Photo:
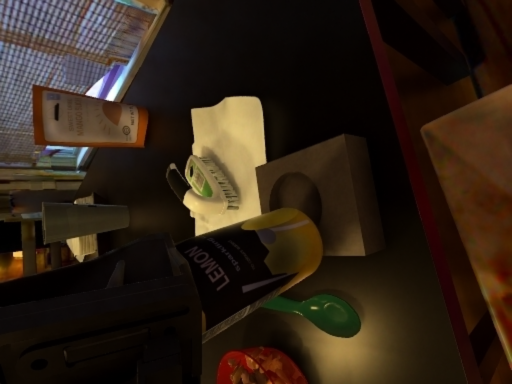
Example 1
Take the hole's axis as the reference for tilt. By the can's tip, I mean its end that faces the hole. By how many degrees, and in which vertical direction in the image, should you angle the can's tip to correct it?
9° down
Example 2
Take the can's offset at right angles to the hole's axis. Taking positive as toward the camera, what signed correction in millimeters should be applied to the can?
-4 mm
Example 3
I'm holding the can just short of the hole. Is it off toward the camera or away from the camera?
It's off toward the camera.
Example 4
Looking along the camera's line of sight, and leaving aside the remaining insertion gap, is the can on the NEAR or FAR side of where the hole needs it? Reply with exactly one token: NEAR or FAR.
NEAR
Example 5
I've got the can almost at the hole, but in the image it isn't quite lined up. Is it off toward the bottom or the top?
bottom
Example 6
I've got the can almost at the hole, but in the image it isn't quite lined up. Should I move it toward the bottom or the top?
top
